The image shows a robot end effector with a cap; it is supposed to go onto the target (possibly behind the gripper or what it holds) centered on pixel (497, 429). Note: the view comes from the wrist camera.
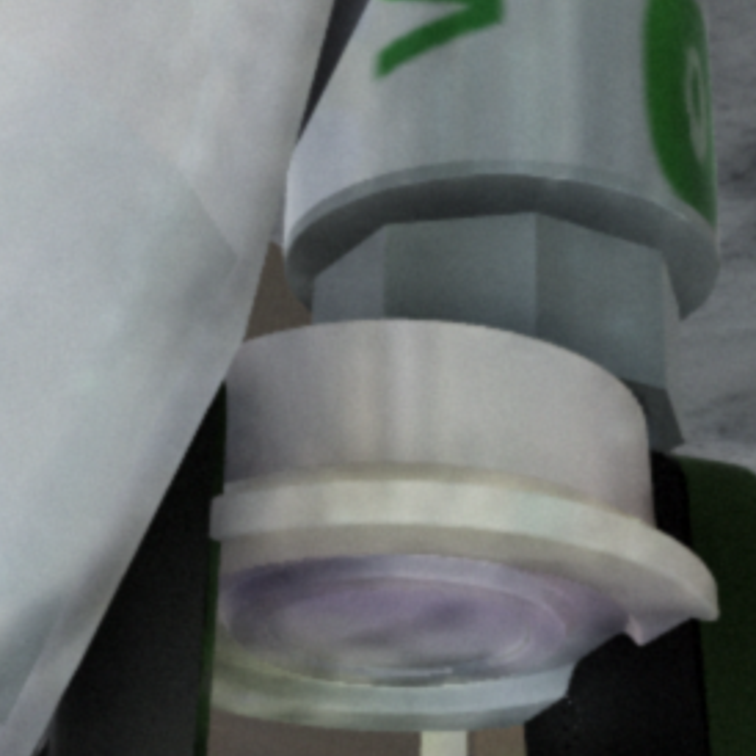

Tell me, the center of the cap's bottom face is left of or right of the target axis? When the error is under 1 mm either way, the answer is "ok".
left

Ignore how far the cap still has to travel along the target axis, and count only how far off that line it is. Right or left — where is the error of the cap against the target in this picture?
Left

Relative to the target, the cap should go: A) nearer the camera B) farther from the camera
B

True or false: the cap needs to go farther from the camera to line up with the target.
True

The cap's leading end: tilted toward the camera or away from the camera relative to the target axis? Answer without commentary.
away

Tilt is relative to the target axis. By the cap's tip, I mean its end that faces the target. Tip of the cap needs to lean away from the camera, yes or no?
No

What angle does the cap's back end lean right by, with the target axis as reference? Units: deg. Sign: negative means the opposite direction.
1
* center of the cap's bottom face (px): (398, 430)
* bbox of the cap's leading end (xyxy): [153, 312, 645, 524]
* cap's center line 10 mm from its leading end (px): (397, 591)
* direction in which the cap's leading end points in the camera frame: [0.02, -0.87, 0.50]
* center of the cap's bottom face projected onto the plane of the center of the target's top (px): (399, 384)
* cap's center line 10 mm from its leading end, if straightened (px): (393, 596)
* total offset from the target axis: 9 mm
